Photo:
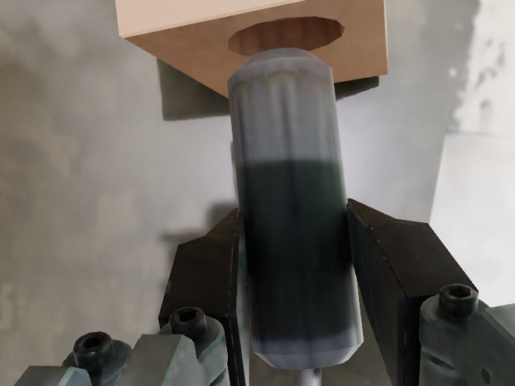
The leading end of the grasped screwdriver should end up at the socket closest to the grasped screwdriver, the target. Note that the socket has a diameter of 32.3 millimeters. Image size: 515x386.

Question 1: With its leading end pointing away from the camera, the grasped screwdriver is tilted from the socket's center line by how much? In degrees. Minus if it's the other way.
7

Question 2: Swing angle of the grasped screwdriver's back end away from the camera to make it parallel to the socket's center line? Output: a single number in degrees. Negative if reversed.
7

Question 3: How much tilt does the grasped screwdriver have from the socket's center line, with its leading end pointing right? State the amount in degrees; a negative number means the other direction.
1

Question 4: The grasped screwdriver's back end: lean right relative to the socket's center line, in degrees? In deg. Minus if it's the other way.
-1

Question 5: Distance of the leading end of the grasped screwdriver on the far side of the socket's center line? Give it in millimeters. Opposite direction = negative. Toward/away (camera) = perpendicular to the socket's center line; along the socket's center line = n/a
-5

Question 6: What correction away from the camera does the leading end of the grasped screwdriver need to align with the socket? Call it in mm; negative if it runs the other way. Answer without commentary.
5

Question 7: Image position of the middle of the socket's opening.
(285, 38)

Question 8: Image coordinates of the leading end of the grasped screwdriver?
(278, 62)

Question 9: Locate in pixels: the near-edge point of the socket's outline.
(283, 17)

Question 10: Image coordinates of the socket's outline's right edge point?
(345, 30)

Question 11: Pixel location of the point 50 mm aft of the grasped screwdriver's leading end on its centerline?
(294, 253)

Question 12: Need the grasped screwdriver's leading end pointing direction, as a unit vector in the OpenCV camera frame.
[-0.08, -0.99, 0.08]

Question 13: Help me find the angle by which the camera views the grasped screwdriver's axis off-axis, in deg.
68°

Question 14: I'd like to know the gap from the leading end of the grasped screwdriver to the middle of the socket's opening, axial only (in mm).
7 mm

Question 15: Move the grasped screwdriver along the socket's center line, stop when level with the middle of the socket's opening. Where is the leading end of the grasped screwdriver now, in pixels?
(275, 33)
